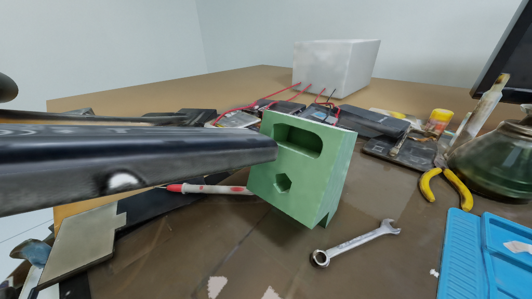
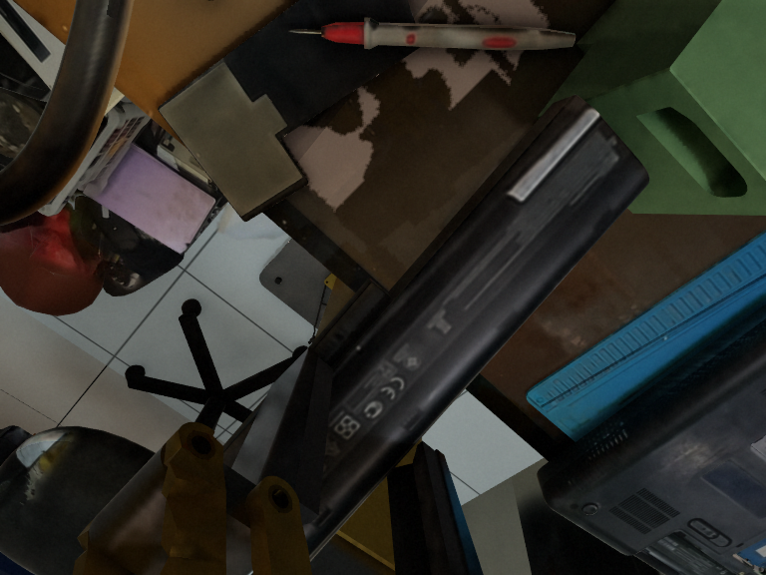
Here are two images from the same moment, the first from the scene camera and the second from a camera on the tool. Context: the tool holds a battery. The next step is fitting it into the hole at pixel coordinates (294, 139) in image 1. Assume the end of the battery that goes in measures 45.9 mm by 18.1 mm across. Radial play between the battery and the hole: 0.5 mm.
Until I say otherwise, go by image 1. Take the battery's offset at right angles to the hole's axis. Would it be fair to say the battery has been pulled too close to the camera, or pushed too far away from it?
pushed
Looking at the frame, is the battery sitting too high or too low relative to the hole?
Too low
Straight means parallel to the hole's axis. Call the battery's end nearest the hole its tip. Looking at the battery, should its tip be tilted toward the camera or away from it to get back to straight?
away
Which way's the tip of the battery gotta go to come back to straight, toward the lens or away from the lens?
Away
